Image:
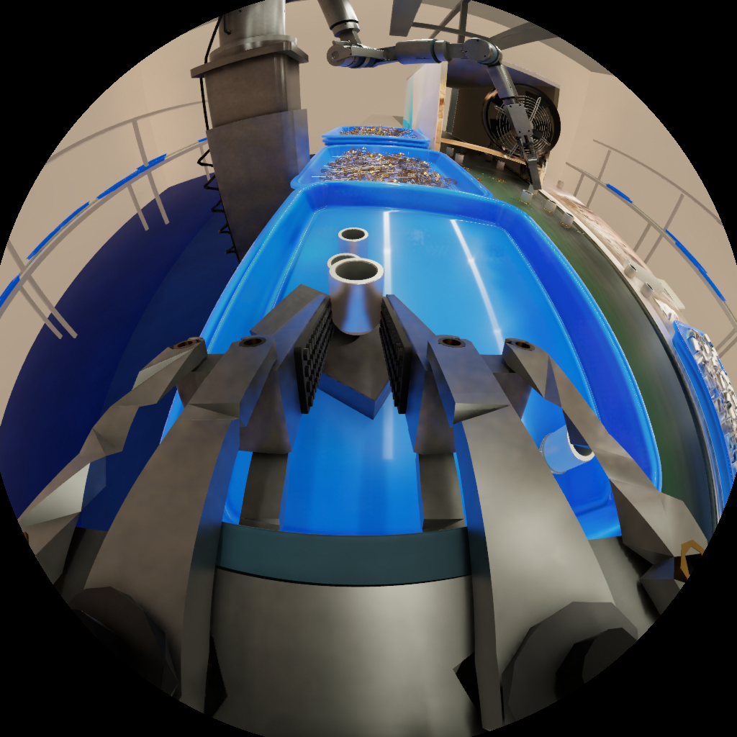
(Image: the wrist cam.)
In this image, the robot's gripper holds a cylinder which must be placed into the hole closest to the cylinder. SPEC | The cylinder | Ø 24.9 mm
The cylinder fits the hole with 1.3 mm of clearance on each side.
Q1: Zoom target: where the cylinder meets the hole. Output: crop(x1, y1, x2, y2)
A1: crop(290, 250, 450, 410)
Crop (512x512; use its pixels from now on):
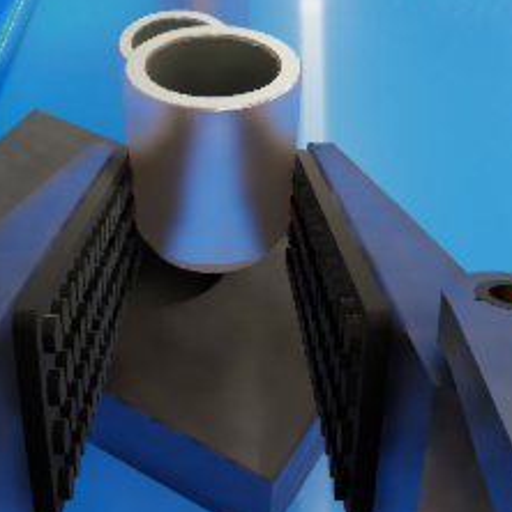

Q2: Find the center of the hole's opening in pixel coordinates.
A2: [157, 245]

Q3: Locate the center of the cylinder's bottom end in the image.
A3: [213, 230]

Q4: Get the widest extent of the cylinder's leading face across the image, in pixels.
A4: 130

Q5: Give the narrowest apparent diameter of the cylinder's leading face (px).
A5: 83

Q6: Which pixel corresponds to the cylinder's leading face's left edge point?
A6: [147, 233]

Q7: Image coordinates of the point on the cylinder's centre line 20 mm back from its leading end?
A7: [212, 127]

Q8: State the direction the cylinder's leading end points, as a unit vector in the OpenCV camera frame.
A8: [-0.03, 0.64, 0.77]

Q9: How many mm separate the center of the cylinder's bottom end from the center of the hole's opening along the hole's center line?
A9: 12 mm

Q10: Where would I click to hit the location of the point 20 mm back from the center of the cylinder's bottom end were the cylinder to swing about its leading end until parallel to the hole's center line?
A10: [212, 137]

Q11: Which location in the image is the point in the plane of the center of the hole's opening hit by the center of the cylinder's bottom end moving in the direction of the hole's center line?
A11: [213, 276]

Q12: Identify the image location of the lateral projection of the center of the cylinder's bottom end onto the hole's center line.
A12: [153, 200]

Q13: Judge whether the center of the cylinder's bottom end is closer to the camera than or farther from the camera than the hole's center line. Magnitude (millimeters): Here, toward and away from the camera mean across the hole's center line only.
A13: 8 mm closer

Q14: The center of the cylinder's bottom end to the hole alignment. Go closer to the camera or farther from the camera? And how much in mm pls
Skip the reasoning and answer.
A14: 8 mm farther

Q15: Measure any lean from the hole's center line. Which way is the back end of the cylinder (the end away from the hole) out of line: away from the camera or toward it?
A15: Away from the camera

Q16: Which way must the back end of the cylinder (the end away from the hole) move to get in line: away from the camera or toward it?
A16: Toward it

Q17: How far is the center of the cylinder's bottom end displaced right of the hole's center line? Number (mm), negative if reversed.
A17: +10
